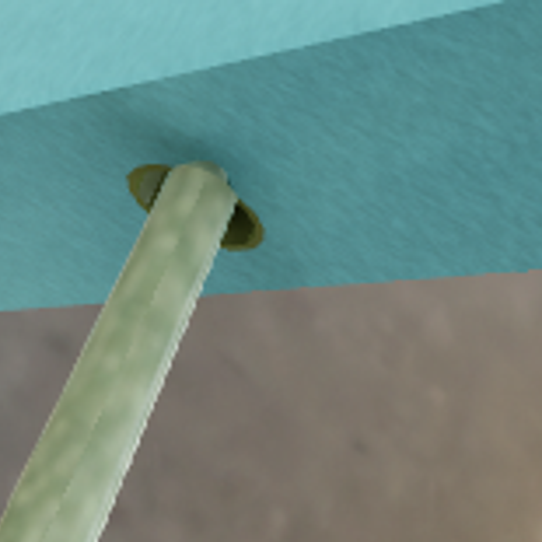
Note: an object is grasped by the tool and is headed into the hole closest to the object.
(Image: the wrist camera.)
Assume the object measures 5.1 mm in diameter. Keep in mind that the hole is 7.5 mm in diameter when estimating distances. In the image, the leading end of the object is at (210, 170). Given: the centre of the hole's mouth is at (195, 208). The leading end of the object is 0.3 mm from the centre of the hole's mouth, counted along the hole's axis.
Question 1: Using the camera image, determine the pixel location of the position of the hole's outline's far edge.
(184, 233)
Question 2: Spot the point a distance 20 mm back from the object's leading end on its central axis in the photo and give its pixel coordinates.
(63, 499)
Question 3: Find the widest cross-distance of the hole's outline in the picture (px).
132 px
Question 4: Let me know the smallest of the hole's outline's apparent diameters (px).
54 px
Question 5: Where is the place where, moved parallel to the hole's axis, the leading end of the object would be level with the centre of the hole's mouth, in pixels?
(212, 166)
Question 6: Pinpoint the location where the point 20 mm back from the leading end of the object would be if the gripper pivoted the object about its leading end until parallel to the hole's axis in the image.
(63, 498)
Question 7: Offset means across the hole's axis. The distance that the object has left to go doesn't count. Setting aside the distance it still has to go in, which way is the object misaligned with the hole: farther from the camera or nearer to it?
Nearer
